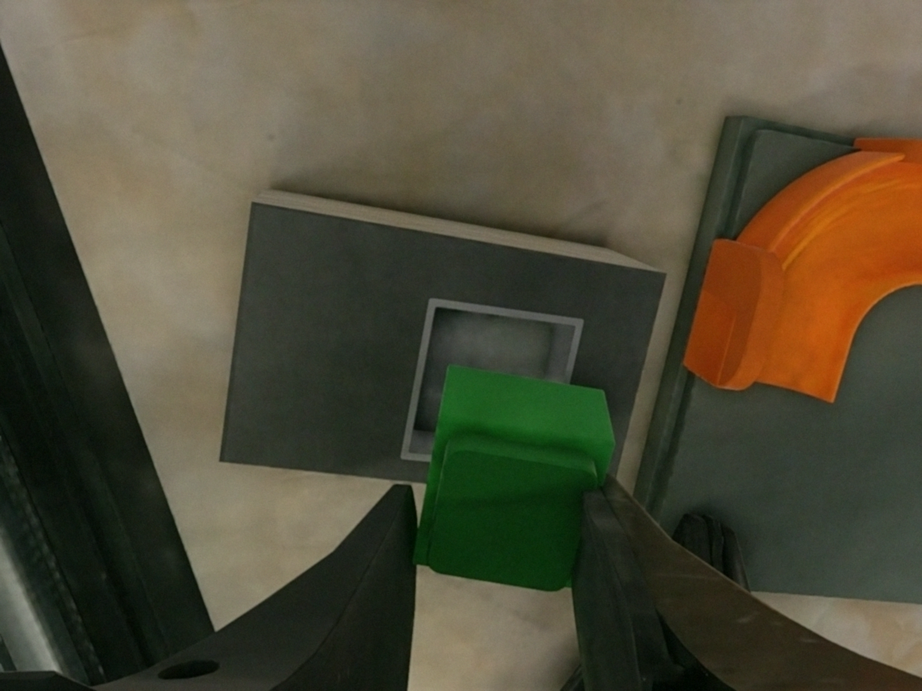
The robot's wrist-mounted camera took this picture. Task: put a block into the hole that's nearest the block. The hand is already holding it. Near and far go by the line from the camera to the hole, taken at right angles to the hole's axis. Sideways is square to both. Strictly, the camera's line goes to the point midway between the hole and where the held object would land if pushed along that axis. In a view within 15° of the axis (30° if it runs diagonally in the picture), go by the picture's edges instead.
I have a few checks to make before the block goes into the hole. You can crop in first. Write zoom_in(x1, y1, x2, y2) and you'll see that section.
zoom_in(330, 170, 690, 530)
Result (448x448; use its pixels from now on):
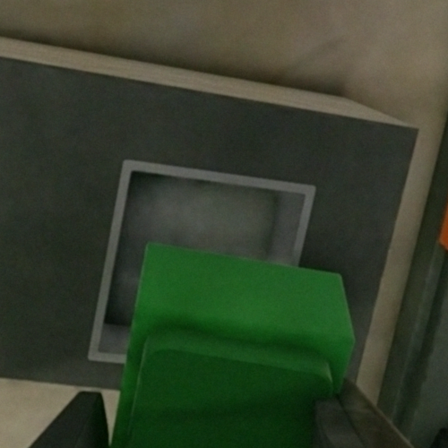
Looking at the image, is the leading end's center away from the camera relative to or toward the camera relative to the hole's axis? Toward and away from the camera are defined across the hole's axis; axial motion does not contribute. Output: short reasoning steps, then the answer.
Leading end at x=223, y=344, hole at x=201, y=273
Gap along the axis ≈ 17.1 mm
Pushed straight in, it lands at x=202, y=307
Its miss has a component of 29.4 px away from the camera
Scale that way ≈ 5.39 px/mm
Offset = 29.4 / 5.39 = 5.5 mm
=> away
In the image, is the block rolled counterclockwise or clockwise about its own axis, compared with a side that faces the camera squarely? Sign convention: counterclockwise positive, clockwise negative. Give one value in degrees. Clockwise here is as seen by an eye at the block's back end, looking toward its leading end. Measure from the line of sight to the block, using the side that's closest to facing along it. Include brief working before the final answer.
Across its leading end, its midline runs from x=131, y=328 to x=315, y=359
Square to the camera, that would run from x=130, y=345 to x=318, y=342
So it's rolled about 12° clockwise
=> -12
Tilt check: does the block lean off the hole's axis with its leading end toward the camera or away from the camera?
toward
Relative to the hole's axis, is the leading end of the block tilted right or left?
right
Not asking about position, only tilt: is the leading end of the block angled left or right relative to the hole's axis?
right
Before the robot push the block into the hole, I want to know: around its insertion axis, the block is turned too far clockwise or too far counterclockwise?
Too far counterclockwise
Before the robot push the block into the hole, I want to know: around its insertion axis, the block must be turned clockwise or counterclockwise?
Clockwise
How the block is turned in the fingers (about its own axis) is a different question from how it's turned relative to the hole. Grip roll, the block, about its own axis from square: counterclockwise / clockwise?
clockwise
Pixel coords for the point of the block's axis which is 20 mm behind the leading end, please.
x=225, y=421
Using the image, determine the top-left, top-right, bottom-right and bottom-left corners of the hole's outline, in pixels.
x=131, y=167, x=306, y=194, x=266, y=371, x=97, y=351
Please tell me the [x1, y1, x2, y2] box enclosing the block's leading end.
[116, 238, 340, 440]
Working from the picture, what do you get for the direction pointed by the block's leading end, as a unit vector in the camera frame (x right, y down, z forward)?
[0.04, -0.42, 0.91]
